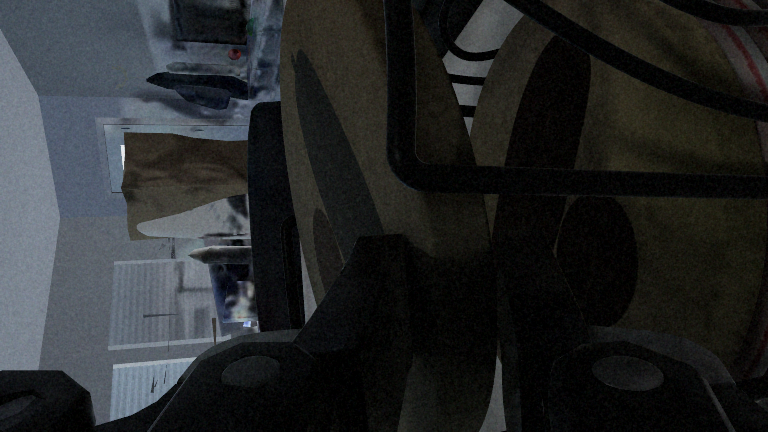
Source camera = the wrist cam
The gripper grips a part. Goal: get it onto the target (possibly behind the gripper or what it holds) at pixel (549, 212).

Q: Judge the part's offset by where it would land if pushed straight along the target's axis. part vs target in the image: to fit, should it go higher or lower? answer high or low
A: low

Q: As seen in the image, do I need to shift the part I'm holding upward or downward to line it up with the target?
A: downward

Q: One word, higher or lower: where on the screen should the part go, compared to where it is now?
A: lower

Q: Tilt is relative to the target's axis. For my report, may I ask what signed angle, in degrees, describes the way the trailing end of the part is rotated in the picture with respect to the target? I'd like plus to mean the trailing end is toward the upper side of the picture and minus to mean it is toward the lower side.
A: -9°

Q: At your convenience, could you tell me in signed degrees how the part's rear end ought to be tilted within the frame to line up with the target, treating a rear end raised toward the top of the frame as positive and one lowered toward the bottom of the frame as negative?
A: +9°

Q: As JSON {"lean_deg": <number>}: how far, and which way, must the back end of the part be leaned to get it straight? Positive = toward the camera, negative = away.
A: {"lean_deg": -2}
